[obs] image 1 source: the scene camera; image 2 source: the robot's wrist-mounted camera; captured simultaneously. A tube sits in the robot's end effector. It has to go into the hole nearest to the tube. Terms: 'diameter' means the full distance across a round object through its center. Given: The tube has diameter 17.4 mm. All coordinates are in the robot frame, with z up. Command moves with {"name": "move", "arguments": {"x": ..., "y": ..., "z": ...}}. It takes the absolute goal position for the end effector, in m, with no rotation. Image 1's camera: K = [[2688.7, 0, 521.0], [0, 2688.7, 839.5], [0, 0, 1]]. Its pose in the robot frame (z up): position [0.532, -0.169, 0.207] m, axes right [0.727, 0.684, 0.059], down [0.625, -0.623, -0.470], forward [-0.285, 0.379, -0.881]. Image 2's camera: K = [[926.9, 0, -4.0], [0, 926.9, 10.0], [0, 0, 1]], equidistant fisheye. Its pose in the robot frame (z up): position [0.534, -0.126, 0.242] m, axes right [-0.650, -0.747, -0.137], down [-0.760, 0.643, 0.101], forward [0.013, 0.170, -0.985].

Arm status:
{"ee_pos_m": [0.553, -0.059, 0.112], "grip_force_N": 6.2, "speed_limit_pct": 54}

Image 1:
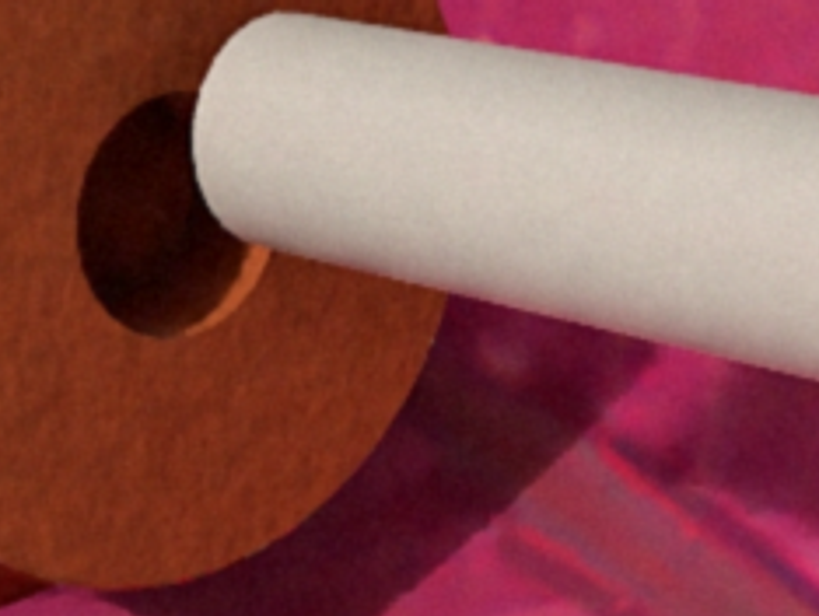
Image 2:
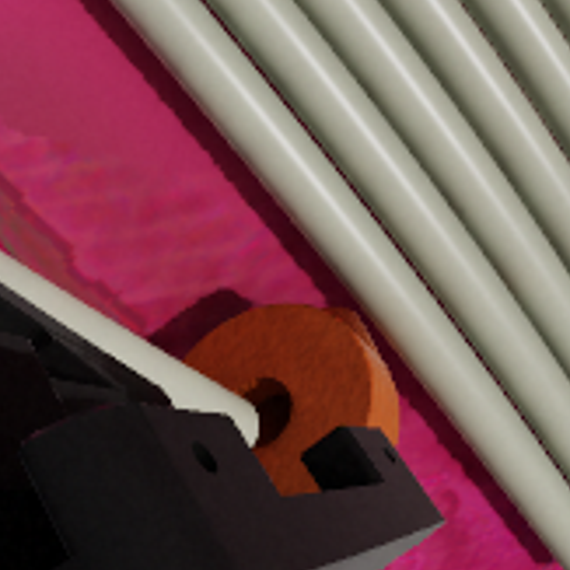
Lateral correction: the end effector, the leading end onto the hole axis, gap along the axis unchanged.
{"name": "move", "arguments": {"x": 0.556, "y": -0.065, "z": 0.107}}
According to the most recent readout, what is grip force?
6.2 N
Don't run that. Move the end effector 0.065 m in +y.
{"name": "move", "arguments": {"x": 0.553, "y": 0.006, "z": 0.112}}
